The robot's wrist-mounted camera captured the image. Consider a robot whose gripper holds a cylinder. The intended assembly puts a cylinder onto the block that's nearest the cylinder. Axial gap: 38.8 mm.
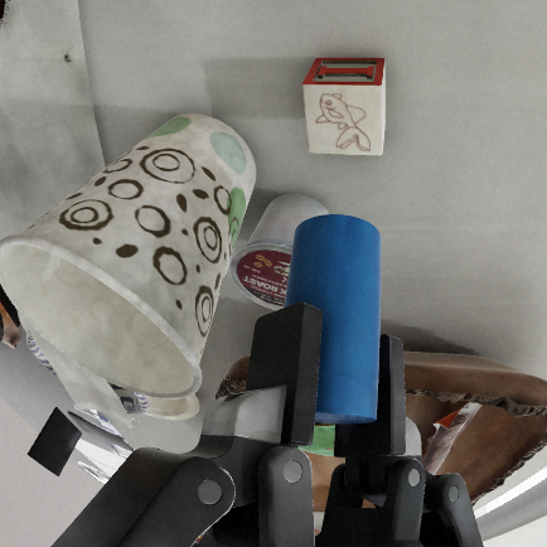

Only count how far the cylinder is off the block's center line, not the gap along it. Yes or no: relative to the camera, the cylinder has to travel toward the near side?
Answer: Yes
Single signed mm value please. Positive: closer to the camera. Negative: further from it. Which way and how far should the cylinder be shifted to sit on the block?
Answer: 22
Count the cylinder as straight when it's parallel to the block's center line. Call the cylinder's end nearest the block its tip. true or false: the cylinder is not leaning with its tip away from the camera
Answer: true
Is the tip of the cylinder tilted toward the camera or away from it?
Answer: toward
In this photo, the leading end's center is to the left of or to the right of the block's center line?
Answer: right
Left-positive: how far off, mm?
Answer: -7 mm
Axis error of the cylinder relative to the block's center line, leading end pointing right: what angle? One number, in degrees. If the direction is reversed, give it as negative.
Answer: -7
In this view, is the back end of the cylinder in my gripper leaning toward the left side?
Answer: No
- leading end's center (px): x=337, y=237
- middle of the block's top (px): x=343, y=121
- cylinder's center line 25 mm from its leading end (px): x=332, y=306
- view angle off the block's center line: 29 degrees
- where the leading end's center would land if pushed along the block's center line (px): x=351, y=171
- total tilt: 17 degrees
